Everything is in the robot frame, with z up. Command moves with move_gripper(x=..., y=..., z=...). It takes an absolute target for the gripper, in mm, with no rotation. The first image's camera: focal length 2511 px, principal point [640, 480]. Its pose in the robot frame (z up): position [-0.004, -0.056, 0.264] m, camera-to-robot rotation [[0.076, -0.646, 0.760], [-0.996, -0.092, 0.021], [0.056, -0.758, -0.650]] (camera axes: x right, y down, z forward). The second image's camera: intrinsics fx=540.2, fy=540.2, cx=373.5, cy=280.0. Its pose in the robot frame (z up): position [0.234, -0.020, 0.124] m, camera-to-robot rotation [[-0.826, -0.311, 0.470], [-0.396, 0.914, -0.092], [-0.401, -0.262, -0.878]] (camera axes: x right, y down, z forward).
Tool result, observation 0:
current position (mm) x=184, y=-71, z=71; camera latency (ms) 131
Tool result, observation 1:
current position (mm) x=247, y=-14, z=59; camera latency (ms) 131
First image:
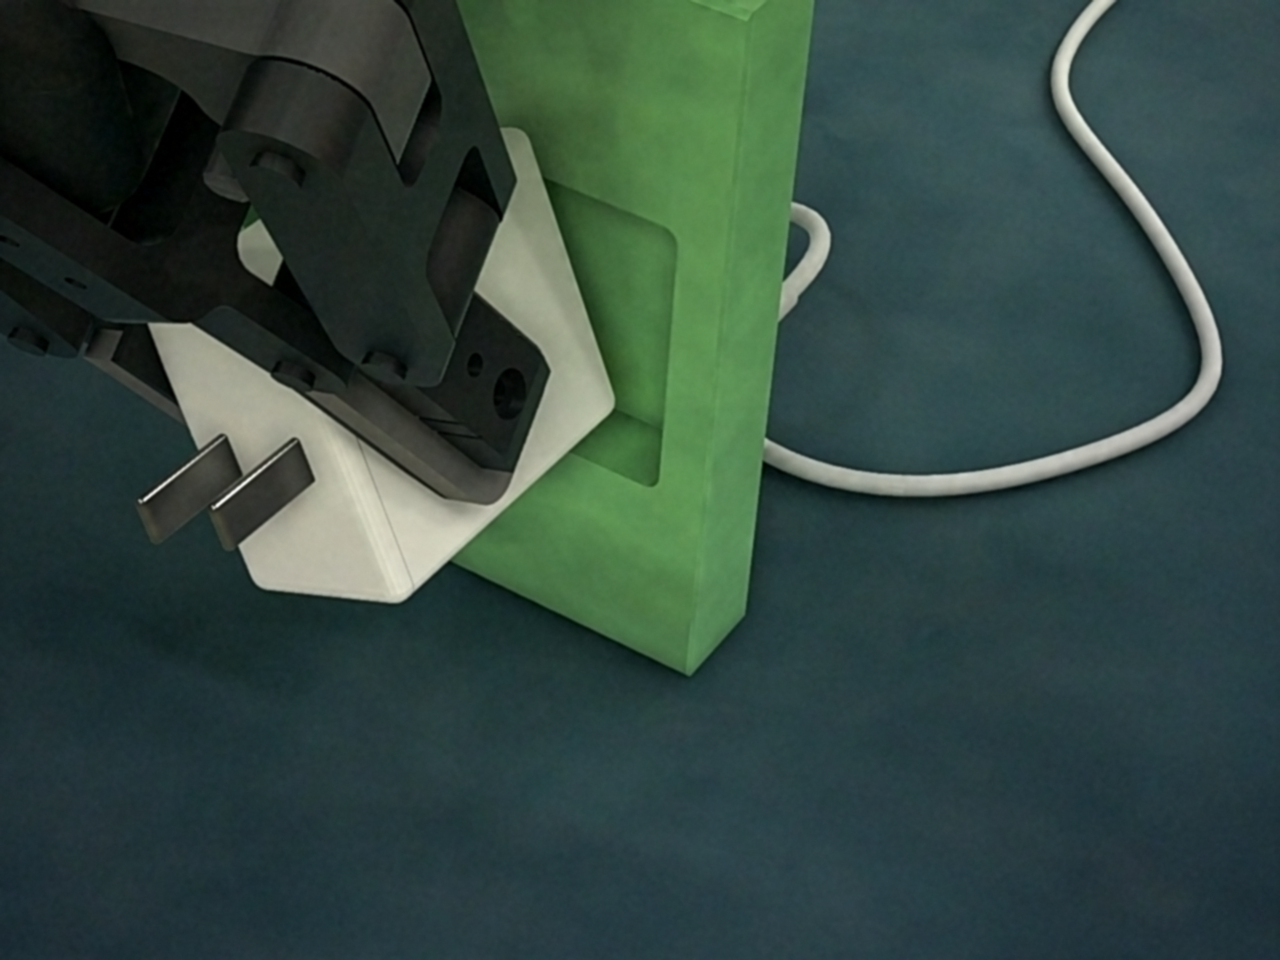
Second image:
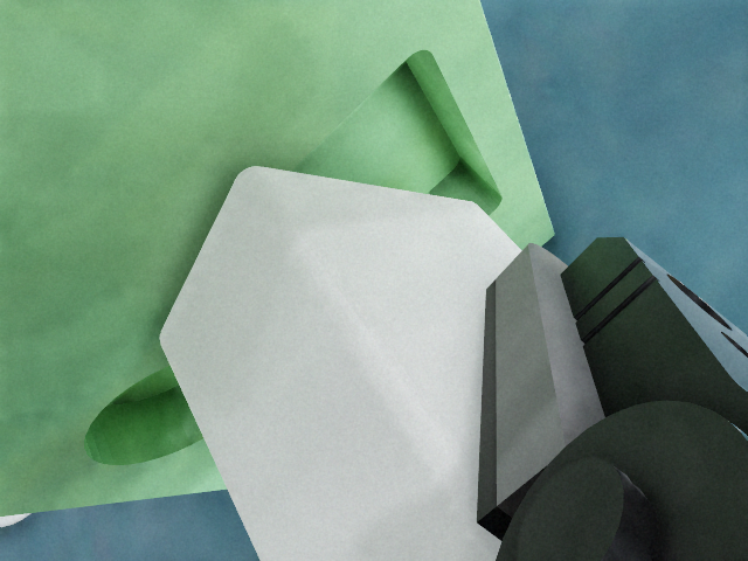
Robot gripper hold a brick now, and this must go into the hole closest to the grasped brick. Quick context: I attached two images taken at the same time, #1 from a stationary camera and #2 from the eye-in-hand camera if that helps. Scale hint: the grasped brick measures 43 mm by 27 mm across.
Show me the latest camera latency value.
131 ms
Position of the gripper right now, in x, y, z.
x=247, y=-14, z=59
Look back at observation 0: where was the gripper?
x=184, y=-71, z=71
